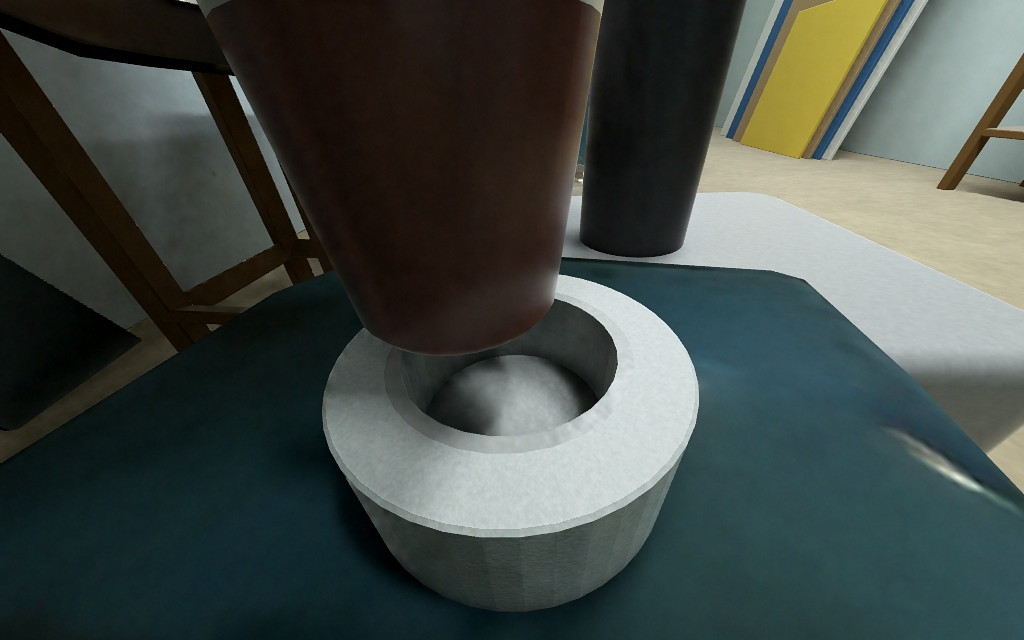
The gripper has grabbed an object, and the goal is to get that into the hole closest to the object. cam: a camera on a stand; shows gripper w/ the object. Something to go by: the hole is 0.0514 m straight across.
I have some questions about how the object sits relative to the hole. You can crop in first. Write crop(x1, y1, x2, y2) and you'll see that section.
crop(170, 0, 770, 600)
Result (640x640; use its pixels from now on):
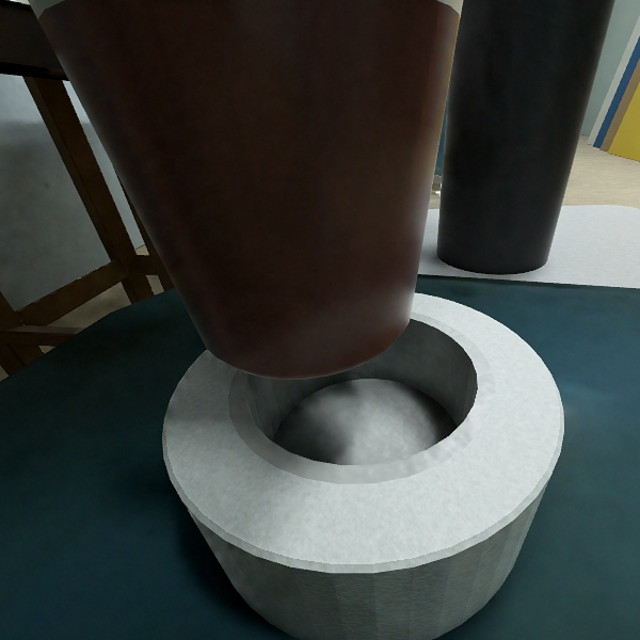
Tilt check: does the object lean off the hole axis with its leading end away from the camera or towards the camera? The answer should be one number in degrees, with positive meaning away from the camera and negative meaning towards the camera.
-0.3
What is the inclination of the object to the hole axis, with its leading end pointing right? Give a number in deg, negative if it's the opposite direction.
-0.6
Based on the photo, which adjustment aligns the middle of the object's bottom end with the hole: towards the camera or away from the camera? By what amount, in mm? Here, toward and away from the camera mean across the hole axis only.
8 mm towards
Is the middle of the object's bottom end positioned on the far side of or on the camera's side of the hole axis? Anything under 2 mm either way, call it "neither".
Far side
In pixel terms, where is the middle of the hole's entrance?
(360, 369)
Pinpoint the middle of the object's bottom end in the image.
(310, 320)
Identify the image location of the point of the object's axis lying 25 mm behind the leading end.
(294, 208)
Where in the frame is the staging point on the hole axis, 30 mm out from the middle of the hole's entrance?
(351, 240)
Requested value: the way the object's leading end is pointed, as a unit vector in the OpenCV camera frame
[0.04, 0.83, 0.56]
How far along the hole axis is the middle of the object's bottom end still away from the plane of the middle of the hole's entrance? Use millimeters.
10 mm
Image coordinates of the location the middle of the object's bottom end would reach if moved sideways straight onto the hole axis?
(358, 334)
